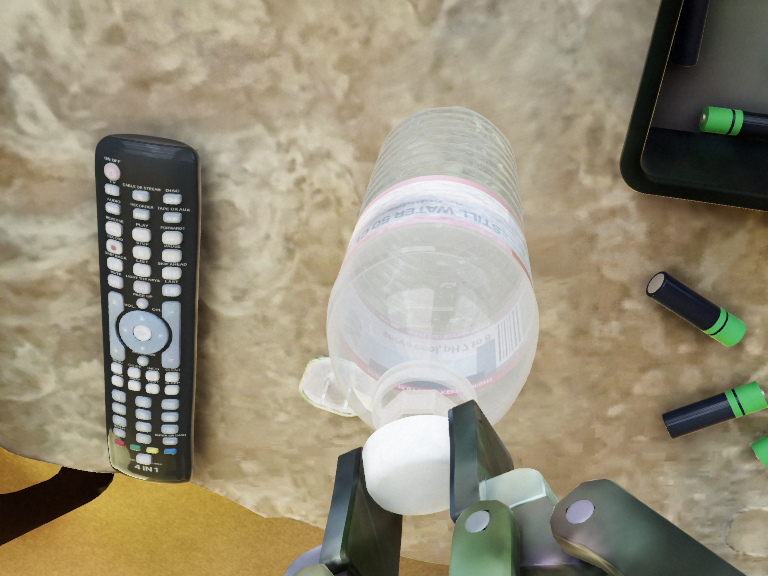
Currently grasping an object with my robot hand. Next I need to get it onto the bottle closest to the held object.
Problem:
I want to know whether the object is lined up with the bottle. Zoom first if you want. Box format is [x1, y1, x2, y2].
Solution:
[340, 340, 510, 510]
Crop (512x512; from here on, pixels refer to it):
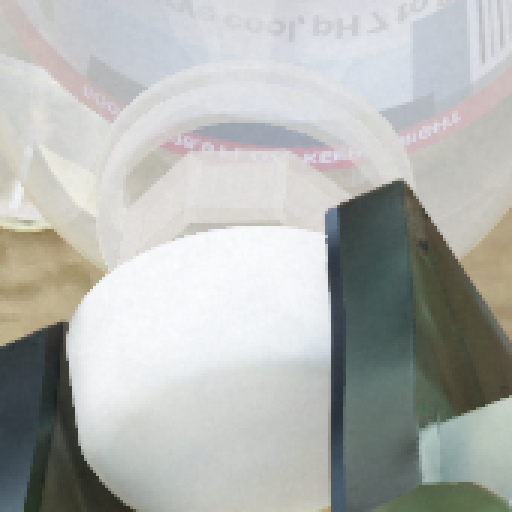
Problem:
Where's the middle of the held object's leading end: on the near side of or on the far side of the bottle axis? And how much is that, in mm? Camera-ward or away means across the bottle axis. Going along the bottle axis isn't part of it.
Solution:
Near side, 2.1 mm
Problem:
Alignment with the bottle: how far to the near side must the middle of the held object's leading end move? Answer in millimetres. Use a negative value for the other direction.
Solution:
-2.1
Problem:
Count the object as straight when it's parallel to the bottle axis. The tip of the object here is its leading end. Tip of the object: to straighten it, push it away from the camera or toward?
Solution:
Away
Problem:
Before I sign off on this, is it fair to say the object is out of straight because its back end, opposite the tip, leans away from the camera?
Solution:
Yes
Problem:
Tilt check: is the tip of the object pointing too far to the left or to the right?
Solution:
left
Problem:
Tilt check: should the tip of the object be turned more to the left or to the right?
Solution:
right
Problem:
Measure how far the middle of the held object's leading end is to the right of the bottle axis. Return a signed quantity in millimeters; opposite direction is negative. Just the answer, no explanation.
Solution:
-0.5
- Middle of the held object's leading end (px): (233, 327)
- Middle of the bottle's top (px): (242, 304)
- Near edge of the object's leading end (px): (252, 223)
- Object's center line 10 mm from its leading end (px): (251, 435)
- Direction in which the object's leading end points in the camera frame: [-0.11, -0.68, 0.72]
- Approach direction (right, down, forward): [0.10, -0.49, 0.86]
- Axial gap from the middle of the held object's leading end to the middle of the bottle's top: 5.4 mm
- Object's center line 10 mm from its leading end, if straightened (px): (224, 415)
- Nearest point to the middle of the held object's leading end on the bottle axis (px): (238, 348)
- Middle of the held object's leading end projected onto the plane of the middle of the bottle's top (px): (237, 283)
